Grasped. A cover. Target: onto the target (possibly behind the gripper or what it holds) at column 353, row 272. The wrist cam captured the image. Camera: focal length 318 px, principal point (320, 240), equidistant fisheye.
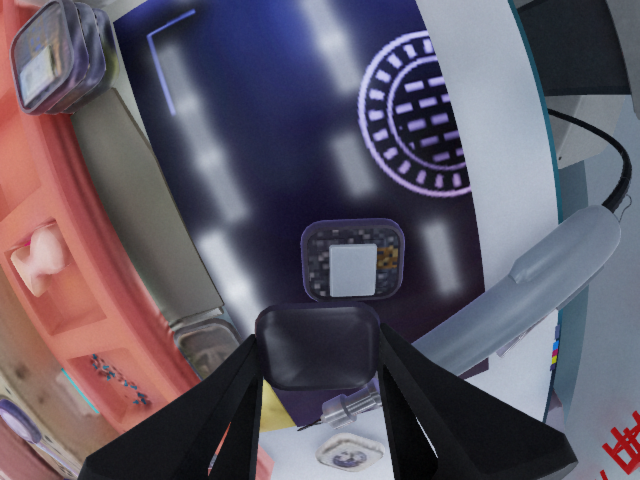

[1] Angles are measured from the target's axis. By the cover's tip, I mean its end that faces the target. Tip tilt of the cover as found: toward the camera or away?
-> As found, the tip is tilted 6° away from the camera.
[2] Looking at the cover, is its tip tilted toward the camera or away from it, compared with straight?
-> away
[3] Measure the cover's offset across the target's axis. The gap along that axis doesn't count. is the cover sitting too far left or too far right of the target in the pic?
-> too far left
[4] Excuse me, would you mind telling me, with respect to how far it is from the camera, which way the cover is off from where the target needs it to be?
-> Too far from the camera
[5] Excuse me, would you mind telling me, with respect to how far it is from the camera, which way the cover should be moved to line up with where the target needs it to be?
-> Nearer the camera
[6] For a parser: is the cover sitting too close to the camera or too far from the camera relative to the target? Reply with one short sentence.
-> It is too far from the camera.
